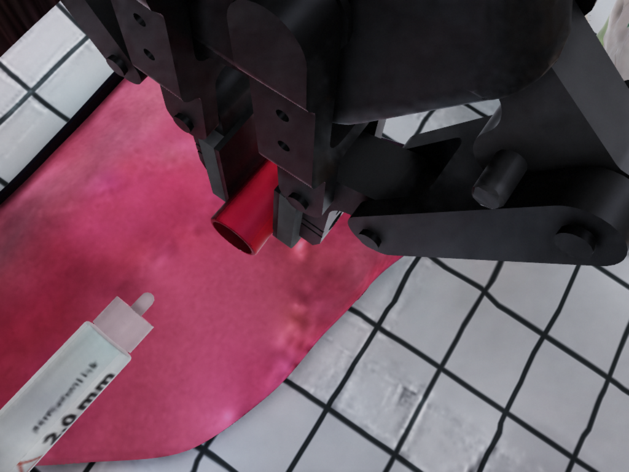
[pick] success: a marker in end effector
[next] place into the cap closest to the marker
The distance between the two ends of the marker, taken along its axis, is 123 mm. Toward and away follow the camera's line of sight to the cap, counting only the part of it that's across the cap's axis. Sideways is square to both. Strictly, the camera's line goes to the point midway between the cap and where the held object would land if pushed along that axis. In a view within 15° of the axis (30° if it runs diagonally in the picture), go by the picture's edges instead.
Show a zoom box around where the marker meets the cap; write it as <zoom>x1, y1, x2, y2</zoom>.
<zoom>0, 122, 350, 472</zoom>
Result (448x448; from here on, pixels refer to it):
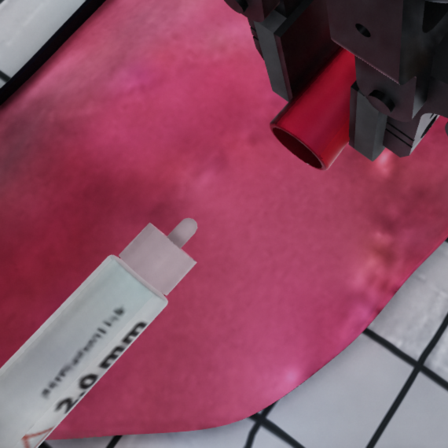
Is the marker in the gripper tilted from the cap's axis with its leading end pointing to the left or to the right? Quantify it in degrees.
right, 3°
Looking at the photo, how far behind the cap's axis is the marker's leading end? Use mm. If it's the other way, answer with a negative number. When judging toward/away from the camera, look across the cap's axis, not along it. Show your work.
Leading end at (194, 220), cap at (297, 148)
Gap along the axis ≈ 25.9 mm
Pushed straight in, it lands at (274, 126)
Its miss has a component of 2.3 px toward the viewer
Scale that way ≈ 0.98 px/mm
Offset = 2.3 / 0.98 = 2.3 mm
Answer: -2.3
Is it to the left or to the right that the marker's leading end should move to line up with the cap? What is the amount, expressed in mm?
right, 6.9 mm
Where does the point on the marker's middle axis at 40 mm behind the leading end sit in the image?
(45, 379)
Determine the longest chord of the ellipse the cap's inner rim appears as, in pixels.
63 px
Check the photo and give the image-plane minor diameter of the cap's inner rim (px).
13 px
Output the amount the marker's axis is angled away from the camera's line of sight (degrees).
89°
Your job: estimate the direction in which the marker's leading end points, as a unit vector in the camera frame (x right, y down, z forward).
[0.62, -0.73, 0.28]
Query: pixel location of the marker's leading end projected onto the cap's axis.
(220, 241)
